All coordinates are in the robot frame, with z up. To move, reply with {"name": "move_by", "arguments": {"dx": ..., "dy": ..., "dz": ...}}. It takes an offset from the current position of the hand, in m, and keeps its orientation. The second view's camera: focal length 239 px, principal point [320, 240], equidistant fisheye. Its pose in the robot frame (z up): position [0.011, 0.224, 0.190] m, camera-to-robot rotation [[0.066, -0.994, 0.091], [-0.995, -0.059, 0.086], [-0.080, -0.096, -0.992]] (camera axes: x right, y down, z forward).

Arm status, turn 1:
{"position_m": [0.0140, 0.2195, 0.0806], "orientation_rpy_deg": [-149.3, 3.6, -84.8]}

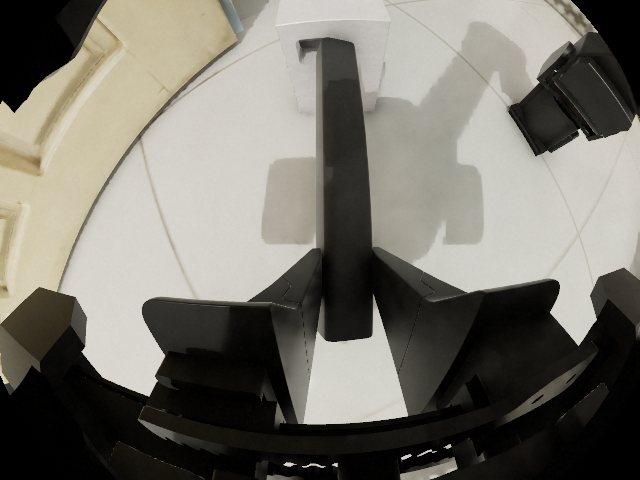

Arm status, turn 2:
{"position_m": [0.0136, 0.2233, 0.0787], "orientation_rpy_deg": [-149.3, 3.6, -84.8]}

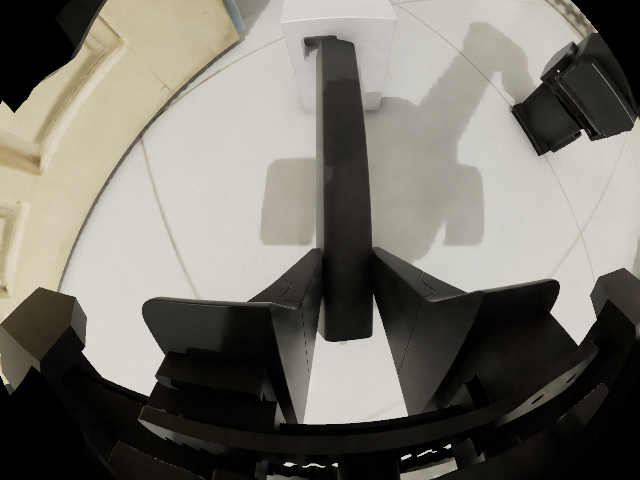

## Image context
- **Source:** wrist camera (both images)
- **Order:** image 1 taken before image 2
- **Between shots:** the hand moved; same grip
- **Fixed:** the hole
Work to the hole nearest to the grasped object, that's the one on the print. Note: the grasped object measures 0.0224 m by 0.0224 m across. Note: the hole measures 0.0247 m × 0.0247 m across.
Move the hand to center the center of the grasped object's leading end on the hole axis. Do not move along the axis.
{"name": "move_by", "arguments": {"dx": -0.0008, "dy": 0.0093, "dz": -0.0001}}
